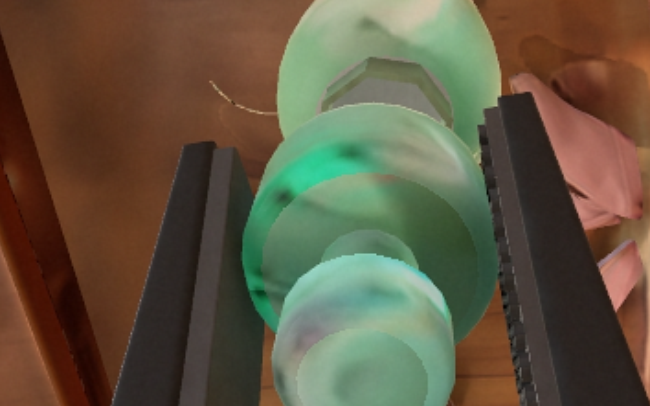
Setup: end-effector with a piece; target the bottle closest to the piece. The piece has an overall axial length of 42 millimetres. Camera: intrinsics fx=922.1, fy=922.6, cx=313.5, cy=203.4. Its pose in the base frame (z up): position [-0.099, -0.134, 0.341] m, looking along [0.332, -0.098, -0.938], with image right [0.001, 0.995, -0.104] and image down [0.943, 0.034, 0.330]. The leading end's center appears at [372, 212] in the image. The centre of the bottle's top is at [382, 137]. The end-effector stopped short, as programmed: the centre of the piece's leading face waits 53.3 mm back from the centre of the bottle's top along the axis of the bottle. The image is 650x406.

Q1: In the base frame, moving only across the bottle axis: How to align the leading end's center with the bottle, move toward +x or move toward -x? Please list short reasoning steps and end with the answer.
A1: Move to the right ≈ -0.2 mm, along [0.00, 1.00, 0.00]
Move toward the bottom of the picture ≈ 3.3 mm, along [1.00, 0.00, 0.00]
x: -0.2 × 0.0 + 3.3 × 1.0 = 3.3 mm
Answer: +x

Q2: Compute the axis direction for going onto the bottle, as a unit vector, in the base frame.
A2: [0.00, 0.00, -1.00]

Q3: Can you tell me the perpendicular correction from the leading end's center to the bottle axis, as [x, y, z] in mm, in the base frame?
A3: [3.3, -0.2, 0.0]

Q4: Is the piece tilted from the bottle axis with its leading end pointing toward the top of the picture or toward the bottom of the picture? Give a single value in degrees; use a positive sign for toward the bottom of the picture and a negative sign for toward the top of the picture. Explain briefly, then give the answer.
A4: Leading end at [372, 212]
30 mm back along its center line: [365, 322]
If it were straight, that would be at [360, 301]
The difference has a component of 21.8 px toward the bottom of the picture
At about 7.88 px/mm, that's 21.8 / 7.88 = 2.8 mm
Its back end leans asin(2.8 / 30) = 5° that way, so its leading end points toward the top of the picture
Answer: -5

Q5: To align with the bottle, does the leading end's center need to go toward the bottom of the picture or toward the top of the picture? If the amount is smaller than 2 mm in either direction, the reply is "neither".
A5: Down

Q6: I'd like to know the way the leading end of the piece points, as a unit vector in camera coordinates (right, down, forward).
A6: [0.08, -0.42, 0.91]

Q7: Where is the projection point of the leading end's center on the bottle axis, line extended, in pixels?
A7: [370, 233]

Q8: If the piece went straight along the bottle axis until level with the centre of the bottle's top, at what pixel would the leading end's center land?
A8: [384, 121]
